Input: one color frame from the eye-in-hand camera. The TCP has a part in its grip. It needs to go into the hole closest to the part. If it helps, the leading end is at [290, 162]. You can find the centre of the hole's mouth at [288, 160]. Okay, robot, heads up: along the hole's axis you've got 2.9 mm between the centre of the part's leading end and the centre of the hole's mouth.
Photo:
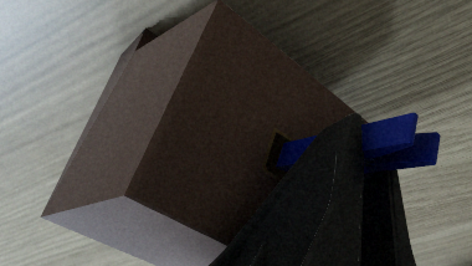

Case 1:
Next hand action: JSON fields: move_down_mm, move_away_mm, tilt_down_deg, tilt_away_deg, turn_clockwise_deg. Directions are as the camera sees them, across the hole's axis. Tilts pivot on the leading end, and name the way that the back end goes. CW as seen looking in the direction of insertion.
{"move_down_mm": -0.7, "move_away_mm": 2.0, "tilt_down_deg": -2, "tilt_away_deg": 2, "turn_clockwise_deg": 0}
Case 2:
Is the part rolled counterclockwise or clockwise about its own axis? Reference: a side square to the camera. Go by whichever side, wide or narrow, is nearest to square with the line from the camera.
clockwise
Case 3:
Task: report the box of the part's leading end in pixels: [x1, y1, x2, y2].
[274, 142, 305, 182]
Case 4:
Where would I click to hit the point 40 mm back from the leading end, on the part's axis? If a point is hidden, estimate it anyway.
[408, 141]
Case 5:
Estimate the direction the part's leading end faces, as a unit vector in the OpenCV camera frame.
[-0.73, 0.21, 0.65]
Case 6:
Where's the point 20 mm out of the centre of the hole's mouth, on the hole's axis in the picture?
[339, 148]
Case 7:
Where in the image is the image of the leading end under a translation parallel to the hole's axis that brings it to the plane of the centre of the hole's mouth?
[283, 164]
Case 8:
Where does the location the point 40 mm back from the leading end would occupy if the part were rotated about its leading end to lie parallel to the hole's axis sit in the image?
[409, 134]
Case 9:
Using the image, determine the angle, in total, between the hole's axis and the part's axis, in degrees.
3°
